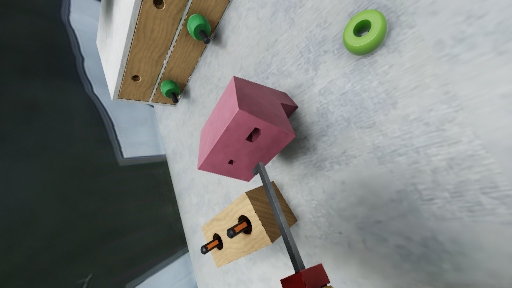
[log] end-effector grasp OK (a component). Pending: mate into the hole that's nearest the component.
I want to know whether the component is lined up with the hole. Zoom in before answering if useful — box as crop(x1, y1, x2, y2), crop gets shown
crop(190, 100, 340, 250)
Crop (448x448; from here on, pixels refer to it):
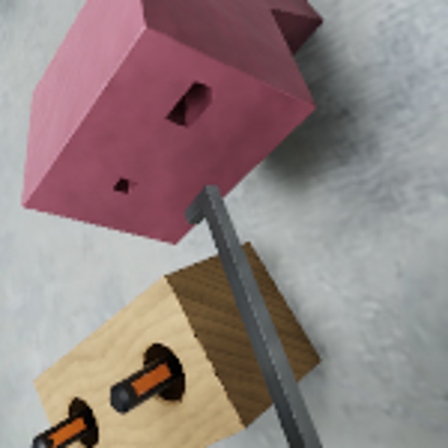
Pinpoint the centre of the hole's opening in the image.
(192, 105)
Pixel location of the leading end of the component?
(200, 198)
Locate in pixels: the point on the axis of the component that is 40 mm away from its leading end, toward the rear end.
(286, 431)
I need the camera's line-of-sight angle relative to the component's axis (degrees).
58.1 degrees
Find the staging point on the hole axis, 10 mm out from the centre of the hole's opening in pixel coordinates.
(199, 137)
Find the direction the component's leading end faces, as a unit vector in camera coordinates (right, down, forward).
[-0.29, -0.72, 0.63]
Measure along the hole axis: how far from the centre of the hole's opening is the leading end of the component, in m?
0.0255 m
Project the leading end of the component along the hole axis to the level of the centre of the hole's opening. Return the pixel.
(181, 107)
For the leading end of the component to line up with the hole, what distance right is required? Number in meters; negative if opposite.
0.0023
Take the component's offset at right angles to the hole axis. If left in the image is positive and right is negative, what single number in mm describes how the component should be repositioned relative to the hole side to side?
-2.3 mm
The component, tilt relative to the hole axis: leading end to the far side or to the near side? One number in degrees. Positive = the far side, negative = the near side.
-5.1
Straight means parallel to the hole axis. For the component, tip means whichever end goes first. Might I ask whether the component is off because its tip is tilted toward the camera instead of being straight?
Yes
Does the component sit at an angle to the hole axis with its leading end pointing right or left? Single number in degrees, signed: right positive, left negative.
-7.4
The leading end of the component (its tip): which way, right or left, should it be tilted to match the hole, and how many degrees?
Right, 7.4°
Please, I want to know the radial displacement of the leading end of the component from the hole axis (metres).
0.0023 m
